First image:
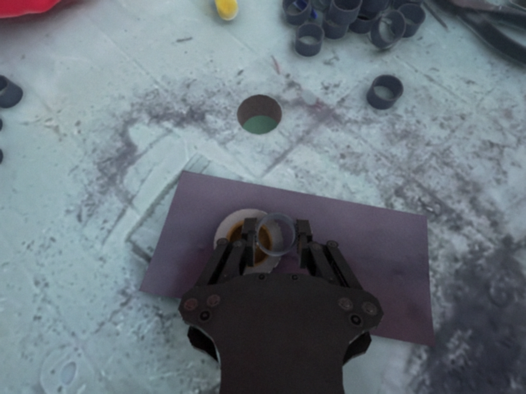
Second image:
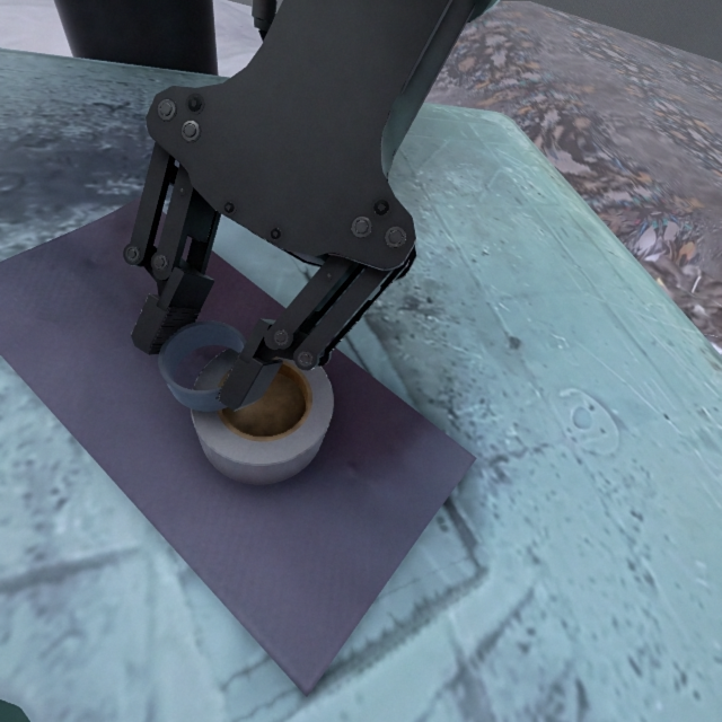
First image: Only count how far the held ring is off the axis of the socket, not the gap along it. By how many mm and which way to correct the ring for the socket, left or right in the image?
20.5 mm left
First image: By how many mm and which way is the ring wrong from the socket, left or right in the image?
20.5 mm right
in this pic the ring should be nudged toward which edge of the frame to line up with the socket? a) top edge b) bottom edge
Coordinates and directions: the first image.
b
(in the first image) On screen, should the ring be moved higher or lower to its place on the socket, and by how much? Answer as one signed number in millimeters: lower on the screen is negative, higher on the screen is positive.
-4.9 mm
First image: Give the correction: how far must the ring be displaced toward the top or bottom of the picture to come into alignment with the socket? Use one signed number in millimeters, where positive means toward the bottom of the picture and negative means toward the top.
+4.9 mm
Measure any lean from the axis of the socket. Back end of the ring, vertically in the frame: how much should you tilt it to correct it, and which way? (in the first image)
4°, down
